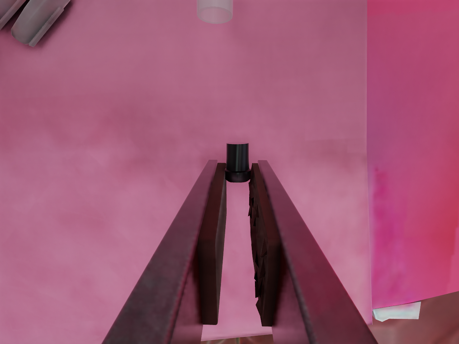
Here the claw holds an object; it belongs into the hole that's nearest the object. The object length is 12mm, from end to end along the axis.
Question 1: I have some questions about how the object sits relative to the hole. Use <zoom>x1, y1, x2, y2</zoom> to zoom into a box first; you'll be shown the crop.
<zoom>100, 0, 360, 260</zoom>
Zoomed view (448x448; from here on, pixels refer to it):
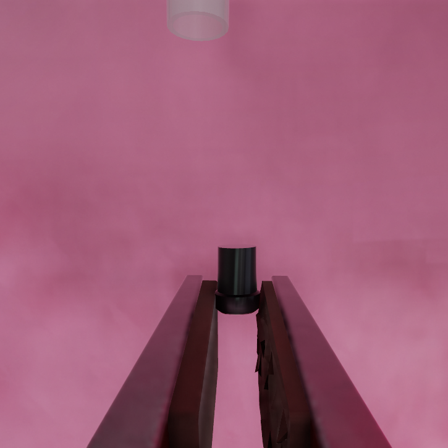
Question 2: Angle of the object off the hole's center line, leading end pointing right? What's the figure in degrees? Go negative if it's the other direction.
-2
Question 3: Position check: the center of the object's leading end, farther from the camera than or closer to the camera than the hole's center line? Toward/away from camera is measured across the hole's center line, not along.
farther
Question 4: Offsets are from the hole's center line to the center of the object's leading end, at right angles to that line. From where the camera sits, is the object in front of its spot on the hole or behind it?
behind
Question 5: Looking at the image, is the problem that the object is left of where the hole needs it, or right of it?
It's right of it.
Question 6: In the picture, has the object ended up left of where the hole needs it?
No
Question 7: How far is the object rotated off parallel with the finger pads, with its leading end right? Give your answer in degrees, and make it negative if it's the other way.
-1
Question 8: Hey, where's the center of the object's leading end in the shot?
(236, 246)
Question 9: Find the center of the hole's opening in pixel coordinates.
(197, 27)
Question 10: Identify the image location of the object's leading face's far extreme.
(235, 244)
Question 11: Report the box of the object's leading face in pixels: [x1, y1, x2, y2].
[217, 244, 256, 248]
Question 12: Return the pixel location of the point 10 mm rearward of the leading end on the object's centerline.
(237, 299)
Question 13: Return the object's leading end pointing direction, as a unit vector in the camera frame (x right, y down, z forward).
[-0.02, -0.97, -0.24]
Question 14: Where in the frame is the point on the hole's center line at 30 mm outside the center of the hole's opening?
(197, 223)
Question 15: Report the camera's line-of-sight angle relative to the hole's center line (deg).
67
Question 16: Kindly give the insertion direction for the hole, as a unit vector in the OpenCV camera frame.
[0.02, -0.98, -0.22]
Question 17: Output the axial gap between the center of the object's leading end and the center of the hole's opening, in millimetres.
33.9
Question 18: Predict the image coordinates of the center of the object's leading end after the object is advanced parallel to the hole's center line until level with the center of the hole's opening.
(242, 34)
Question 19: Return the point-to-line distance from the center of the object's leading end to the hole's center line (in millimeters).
7.3
